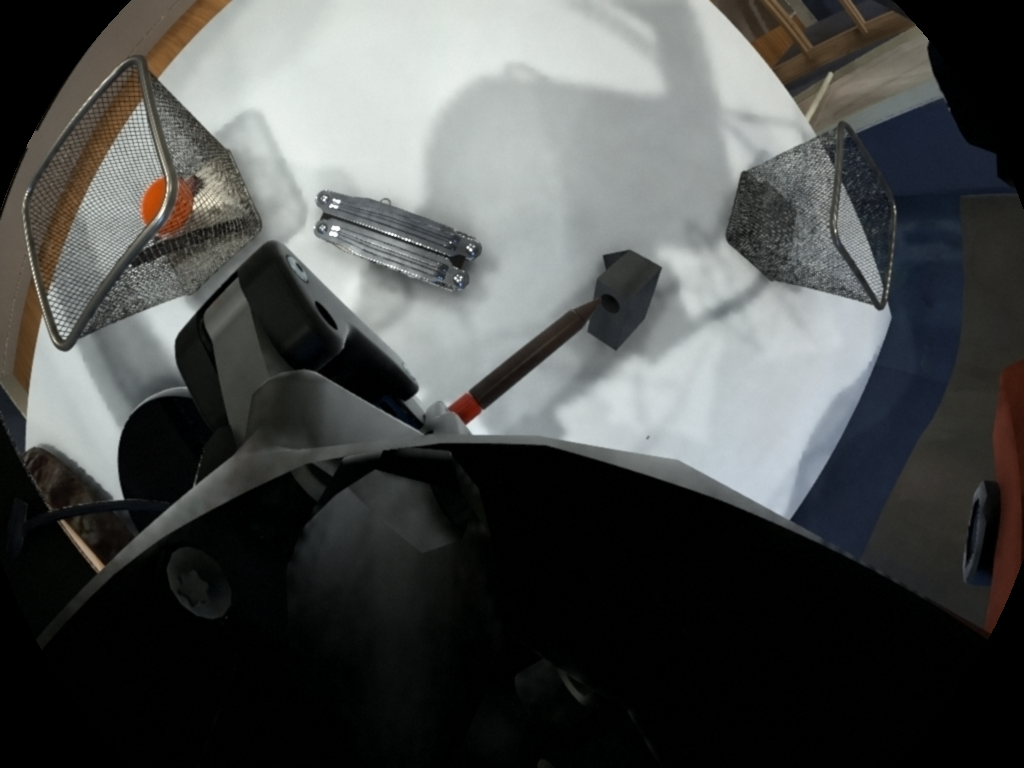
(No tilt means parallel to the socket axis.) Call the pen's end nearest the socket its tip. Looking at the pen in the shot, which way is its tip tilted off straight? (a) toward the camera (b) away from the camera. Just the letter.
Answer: a
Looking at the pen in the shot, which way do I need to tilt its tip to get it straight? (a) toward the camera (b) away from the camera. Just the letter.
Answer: b
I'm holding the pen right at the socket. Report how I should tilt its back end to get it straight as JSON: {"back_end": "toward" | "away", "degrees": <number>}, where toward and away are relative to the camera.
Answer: {"back_end": "toward", "degrees": 9}
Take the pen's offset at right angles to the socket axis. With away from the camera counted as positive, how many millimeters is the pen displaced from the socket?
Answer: -10 mm
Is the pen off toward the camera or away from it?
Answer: toward
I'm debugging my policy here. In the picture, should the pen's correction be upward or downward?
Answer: Downward
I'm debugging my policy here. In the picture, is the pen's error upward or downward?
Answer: Upward
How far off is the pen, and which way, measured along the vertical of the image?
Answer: 5 mm toward the top
